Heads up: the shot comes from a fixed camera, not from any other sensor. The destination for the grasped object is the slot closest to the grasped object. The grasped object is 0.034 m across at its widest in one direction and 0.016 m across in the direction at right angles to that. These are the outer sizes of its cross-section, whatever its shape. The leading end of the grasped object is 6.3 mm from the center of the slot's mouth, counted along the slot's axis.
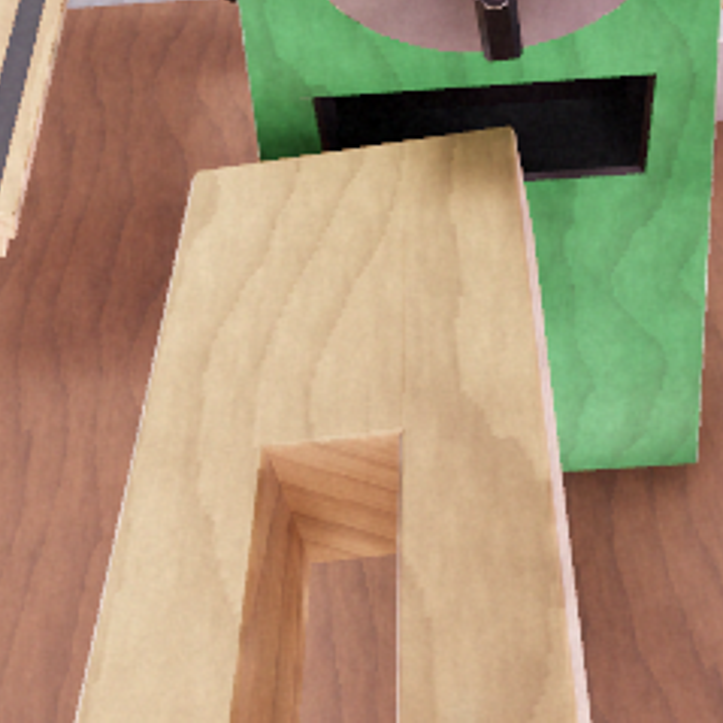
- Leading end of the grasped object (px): (365, 201)
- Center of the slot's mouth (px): (487, 137)
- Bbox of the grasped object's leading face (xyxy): [192, 120, 533, 275]
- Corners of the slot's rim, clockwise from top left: (320, 100), (652, 77), (642, 171), (338, 192)
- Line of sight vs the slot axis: 53 deg
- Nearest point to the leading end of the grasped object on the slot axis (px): (492, 185)
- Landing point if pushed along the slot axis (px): (365, 153)
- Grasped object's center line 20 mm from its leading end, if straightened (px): (367, 375)

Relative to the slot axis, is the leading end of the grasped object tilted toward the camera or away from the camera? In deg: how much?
Away, 14 deg

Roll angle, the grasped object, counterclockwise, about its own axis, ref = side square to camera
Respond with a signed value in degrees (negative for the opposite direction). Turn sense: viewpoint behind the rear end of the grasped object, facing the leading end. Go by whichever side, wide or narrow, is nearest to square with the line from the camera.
14

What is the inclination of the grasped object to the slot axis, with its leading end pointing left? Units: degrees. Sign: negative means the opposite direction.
-1

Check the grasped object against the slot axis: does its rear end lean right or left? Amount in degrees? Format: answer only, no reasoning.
Left, 1 deg

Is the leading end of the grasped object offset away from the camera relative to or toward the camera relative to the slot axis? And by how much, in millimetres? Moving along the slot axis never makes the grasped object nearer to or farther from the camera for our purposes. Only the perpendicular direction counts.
Away, 1.8 mm

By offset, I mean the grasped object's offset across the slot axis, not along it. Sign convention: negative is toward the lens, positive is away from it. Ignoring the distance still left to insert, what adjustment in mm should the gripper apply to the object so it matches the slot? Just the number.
-1.8

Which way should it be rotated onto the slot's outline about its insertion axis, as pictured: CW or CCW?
CW

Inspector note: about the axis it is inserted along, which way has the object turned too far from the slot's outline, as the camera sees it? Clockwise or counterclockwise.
counterclockwise
